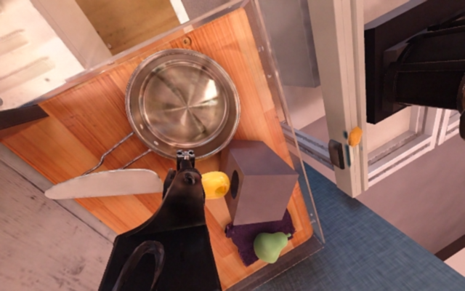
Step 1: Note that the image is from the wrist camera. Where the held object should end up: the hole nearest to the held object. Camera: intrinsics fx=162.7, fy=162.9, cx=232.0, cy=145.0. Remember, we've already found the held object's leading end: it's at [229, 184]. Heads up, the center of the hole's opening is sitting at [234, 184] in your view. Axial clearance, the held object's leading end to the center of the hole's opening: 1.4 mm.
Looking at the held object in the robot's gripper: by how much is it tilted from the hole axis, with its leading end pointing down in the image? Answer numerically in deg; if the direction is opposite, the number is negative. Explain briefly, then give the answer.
Leading end at [229, 184]
50 mm back along its center line: [174, 185]
If it were straight, that would be at [174, 186]
The difference has a component of 1.0 px up in the image
At about 1.17 px/mm, that's 1.0 / 1.17 = 0.9 mm
Its rear end leans asin(0.9 / 50) = 1° that way, so its leading end points down in the image
Final answer: 1
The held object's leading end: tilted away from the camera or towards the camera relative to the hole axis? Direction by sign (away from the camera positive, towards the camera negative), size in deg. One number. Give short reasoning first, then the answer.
If it were straight, the held object would be seen about 73° from end-on
It's seen about 74° from end-on
Its rear end leans 74 - 73 = 1° away from the camera, so its leading end points towards the camera
Final answer: -1
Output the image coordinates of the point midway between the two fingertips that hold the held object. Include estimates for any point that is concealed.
[182, 182]
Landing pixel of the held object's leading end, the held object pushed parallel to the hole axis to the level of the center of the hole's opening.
[230, 184]
